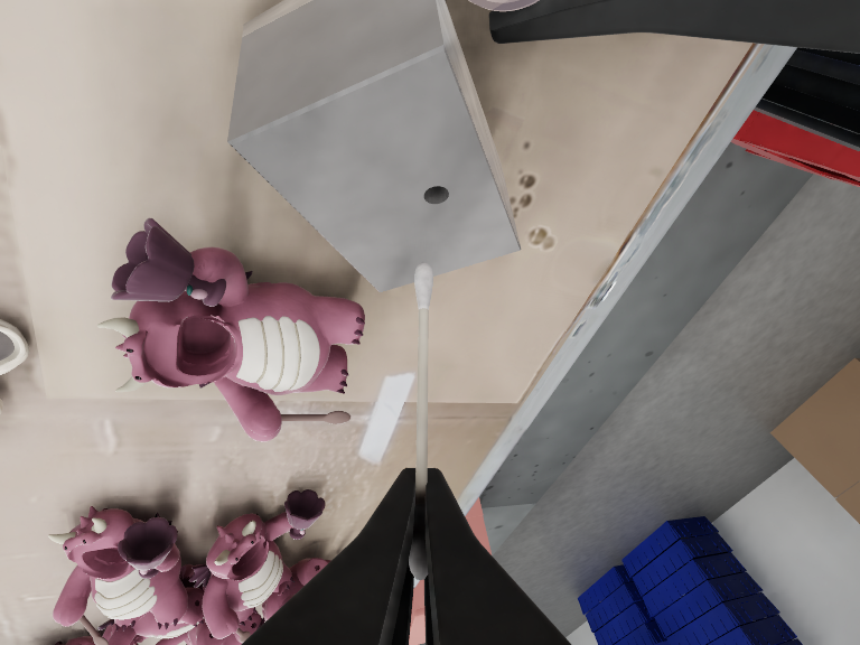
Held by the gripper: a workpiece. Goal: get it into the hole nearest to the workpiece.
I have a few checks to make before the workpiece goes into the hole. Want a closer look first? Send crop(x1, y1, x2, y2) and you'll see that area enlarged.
crop(330, 160, 550, 380)
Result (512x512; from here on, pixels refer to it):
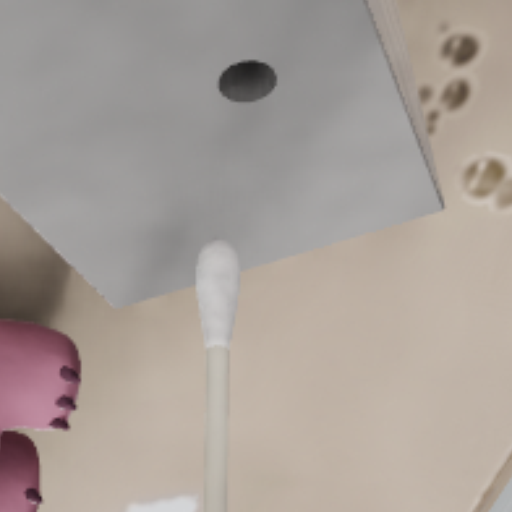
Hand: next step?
Tilt the workpiece's back end 6 degrees right and 2 degrees to the near side, pivoting on its leading end. Shift the workpiece 5 mm right and 14 mm to the near side. Then slide it straight in.
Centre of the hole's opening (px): (247, 82)
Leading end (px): (218, 238)
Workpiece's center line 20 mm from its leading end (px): (217, 402)
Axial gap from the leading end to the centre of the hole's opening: 9 mm
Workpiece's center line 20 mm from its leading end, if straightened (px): (237, 397)
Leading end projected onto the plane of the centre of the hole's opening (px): (211, 171)
